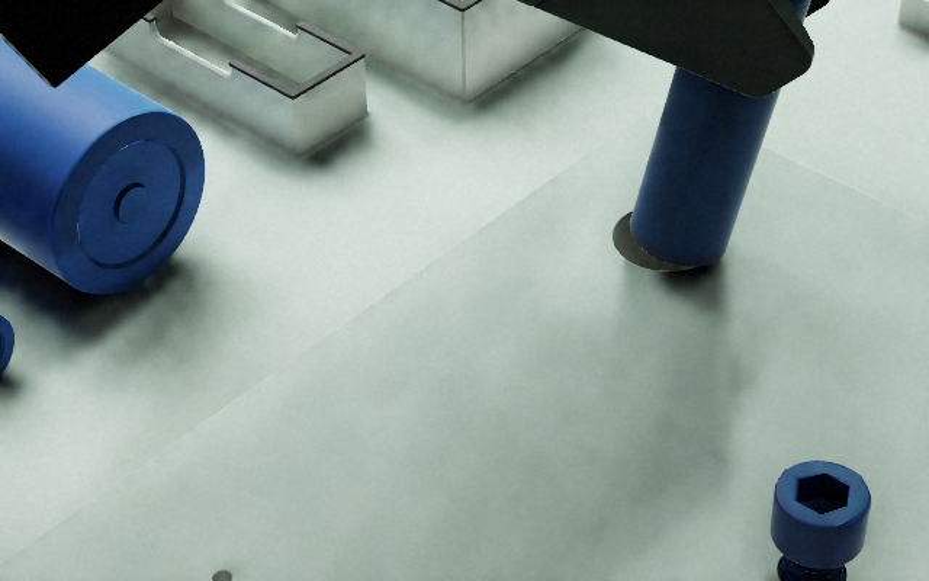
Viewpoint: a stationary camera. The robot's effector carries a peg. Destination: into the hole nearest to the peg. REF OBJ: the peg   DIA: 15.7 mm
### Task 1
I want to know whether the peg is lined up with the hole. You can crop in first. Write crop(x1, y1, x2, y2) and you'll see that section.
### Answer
crop(490, 40, 870, 420)
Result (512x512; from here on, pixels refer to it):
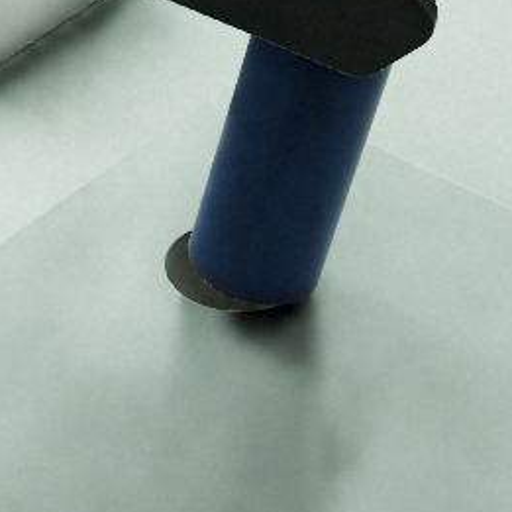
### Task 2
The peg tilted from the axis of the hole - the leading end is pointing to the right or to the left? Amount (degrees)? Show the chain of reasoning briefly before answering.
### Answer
Leading end at [252, 264]
20 mm back along its center line: [296, 127]
If it were straight, that would be at [261, 124]
The difference has a component of 34.7 px to the right
At about 9.0 px/mm, that's 34.7 / 9.0 = 3.9 mm
Its tail end leans asin(3.9 / 20) = 11° that way, so its leading end points to the left
Answer: left, 11°
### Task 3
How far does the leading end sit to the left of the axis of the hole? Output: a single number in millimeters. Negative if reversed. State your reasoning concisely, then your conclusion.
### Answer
Leading end at [252, 264], hole at [236, 265]
Gap along the axis ≈ 3.3 mm
Pushed straight in, it lands at [251, 286]
Its miss has a component of 15.8 px to the right
Scale that way ≈ 8.54 px/mm
Offset = 15.8 / 8.54 = 1.9 mm
Answer: -1.9
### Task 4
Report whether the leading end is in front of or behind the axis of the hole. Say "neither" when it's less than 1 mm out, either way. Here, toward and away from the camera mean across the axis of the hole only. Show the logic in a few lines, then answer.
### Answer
Leading end at [252, 264], hole at [236, 265]
Gap along the axis ≈ 3.3 mm
Pushed straight in, it lands at [251, 286]
Its miss has a component of 20.6 px toward the viewer
Scale that way ≈ 5.3 px/mm
Offset = 20.6 / 5.3 = 3.9 mm
Answer: in front
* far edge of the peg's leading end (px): [254, 224]
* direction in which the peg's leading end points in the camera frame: [-0.18, 0.75, 0.63]
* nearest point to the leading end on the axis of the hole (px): [237, 243]
